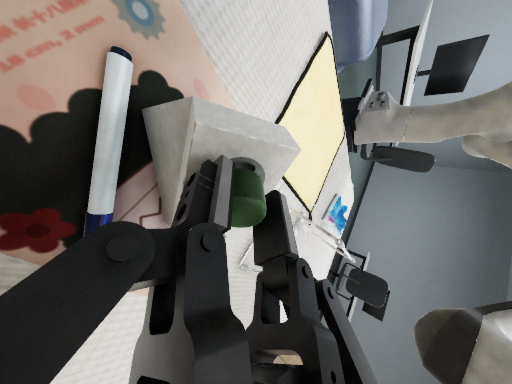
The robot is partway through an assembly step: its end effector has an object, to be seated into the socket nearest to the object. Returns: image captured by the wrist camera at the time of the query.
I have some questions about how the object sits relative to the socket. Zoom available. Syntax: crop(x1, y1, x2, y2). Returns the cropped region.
crop(170, 120, 280, 230)
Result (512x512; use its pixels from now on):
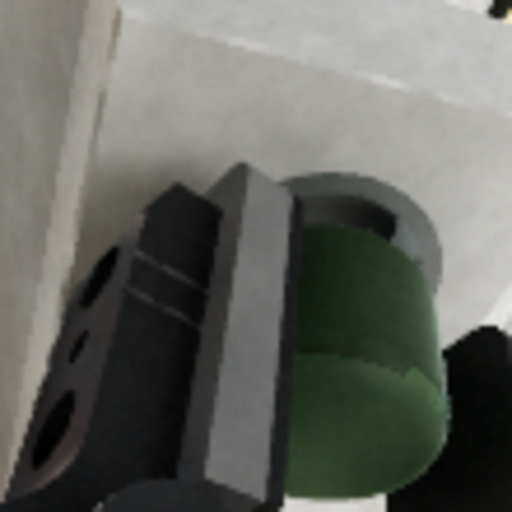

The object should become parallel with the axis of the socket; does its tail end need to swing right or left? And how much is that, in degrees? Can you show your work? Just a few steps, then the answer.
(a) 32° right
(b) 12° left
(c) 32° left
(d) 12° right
Leading end at (316,310)
20 mm back along its center line: (313,446)
If it were straight, that would be at (353,443)
The difference has a component of 38.6 px left
At about 9.27 px/mm, that's 38.6 / 9.27 = 4.2 mm
Its tail end leans asin(4.2 / 20) = 12° that way, so its leading end points right
So: d

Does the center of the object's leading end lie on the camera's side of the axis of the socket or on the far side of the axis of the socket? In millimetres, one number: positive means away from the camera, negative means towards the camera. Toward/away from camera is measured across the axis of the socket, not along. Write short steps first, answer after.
Leading end at (316,310), socket at (310,289)
Gap along the axis ≈ 5.1 mm
Pushed straight in, it lands at (308,281)
Its miss has a component of 8.5 px towards the camera
Scale that way ≈ 5.3 px/mm
Offset = 8.5 / 5.3 = 1.6 mm
So: -1.6
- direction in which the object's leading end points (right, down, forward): [-0.05, -0.76, 0.65]
